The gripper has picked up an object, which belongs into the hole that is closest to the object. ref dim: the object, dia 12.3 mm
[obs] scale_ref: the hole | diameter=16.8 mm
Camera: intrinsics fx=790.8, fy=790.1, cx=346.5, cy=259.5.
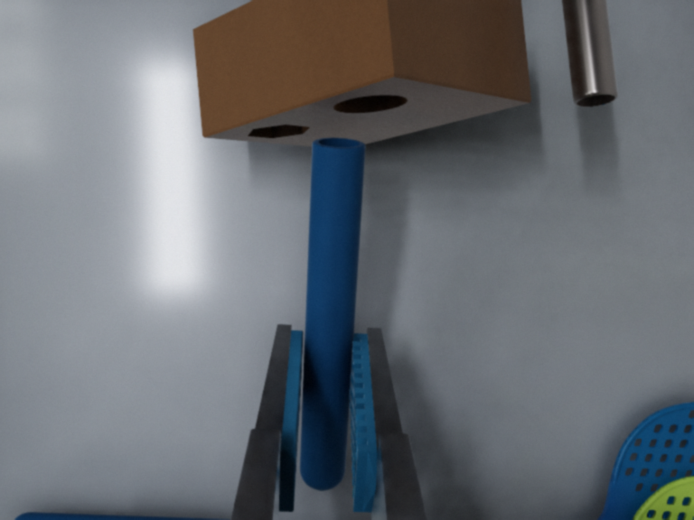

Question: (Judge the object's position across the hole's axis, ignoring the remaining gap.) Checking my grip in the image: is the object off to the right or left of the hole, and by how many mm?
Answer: Left, 8.0 mm
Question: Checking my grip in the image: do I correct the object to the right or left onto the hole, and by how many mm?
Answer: Right, 8.0 mm
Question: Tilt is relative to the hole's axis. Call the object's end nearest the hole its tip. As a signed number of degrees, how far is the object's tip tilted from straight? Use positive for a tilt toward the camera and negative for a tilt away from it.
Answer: +22°
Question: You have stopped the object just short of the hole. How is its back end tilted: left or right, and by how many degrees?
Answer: Left, 9°
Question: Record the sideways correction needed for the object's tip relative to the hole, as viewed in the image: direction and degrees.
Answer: Left, 9°
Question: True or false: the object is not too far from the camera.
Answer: False
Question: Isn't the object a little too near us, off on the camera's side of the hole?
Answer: No
